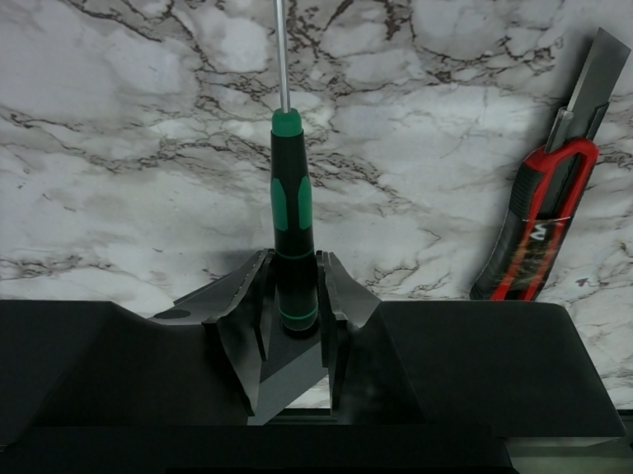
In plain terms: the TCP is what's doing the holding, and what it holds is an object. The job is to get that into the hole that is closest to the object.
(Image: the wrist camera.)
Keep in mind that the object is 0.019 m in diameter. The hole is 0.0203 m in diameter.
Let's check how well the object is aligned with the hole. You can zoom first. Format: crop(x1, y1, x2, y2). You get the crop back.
crop(200, 220, 390, 410)
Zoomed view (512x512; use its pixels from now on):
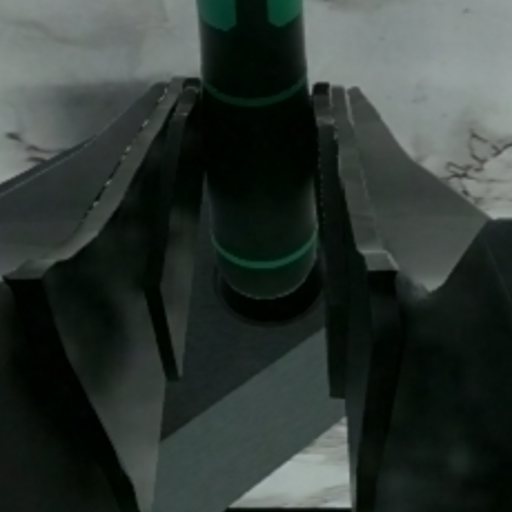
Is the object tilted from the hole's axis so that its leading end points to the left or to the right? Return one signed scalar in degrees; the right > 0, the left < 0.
0
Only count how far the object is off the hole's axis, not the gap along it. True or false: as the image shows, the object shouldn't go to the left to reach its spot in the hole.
True
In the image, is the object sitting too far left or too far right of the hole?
Left
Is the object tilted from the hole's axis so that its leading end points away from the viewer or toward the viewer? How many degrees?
1° toward
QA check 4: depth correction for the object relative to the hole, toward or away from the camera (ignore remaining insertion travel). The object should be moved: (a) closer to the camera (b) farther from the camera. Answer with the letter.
b
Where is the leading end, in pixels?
(266, 264)
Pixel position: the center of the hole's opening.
(271, 276)
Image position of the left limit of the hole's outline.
(218, 280)
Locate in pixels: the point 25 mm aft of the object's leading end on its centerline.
(260, 172)
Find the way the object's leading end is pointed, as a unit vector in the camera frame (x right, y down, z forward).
[0.01, 0.77, 0.64]
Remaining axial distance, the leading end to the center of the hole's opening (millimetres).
6.5 mm
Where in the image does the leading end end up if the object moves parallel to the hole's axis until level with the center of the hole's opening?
(268, 285)
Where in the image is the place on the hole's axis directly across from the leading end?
(269, 255)
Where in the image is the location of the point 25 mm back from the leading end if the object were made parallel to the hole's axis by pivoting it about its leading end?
(259, 174)
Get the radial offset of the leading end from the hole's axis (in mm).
2.1
